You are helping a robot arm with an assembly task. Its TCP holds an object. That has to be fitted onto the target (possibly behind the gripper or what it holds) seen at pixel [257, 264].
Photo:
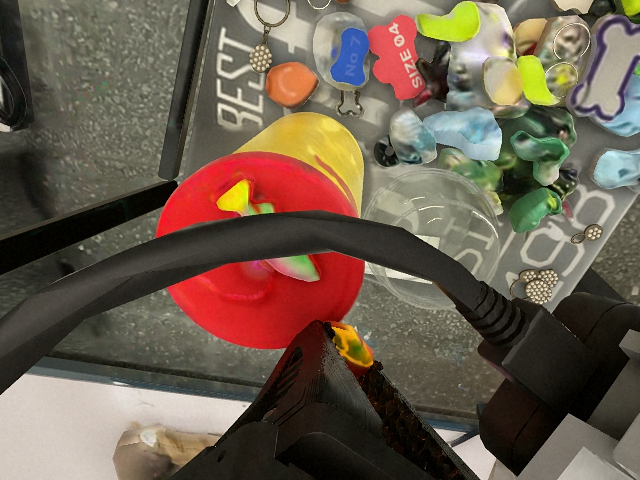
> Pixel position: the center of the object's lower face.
(336, 347)

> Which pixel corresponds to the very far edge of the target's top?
(242, 347)

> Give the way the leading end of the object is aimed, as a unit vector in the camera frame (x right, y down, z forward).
[0.09, -0.40, 0.91]

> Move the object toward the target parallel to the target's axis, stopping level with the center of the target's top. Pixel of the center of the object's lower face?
(337, 342)

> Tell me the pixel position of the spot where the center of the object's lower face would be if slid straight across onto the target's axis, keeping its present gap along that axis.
(255, 268)

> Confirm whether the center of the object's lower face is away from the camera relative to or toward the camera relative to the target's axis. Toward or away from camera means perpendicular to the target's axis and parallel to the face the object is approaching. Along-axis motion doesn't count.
Away

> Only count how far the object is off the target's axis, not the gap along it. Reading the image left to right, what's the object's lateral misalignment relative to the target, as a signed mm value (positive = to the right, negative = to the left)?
+40 mm

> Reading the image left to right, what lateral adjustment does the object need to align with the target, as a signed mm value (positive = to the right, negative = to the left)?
-40 mm
